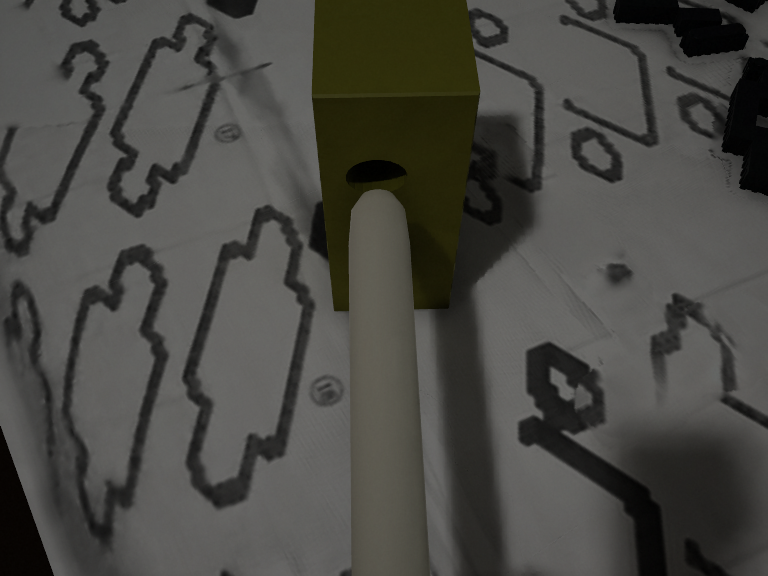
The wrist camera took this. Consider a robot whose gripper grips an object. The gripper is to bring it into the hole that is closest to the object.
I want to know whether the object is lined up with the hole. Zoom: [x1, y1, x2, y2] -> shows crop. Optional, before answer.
[240, 70, 580, 410]
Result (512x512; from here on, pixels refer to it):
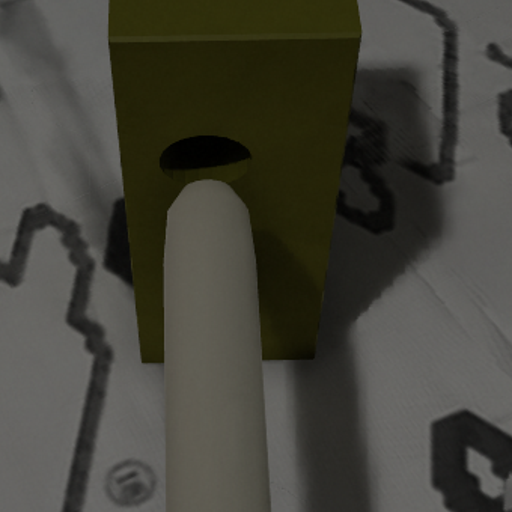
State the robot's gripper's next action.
Shift the object 3.2 mm away from the camera. Then slide it straight in.
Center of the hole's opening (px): (205,161)
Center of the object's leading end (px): (207,191)
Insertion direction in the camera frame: [-0.03, -0.83, 0.56]
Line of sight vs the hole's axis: 47.6 deg
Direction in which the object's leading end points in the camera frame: [-0.03, -0.82, 0.57]
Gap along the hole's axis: 8.6 mm
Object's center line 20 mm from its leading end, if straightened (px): (211,309)
